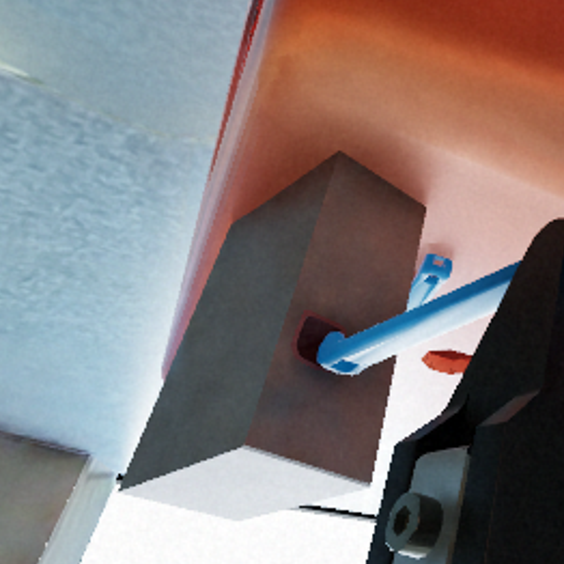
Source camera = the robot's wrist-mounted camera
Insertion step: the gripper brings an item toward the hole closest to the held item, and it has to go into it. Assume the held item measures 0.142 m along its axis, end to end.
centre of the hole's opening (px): (319, 342)
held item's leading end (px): (333, 358)
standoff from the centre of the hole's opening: 1 mm
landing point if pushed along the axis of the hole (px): (330, 360)
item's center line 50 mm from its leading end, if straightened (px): (512, 281)
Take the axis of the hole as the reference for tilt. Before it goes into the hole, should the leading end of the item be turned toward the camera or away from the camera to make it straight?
toward
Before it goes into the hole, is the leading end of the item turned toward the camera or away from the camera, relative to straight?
away
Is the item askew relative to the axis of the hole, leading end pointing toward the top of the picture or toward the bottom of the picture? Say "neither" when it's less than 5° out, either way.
neither
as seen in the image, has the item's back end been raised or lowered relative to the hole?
it's been raised.
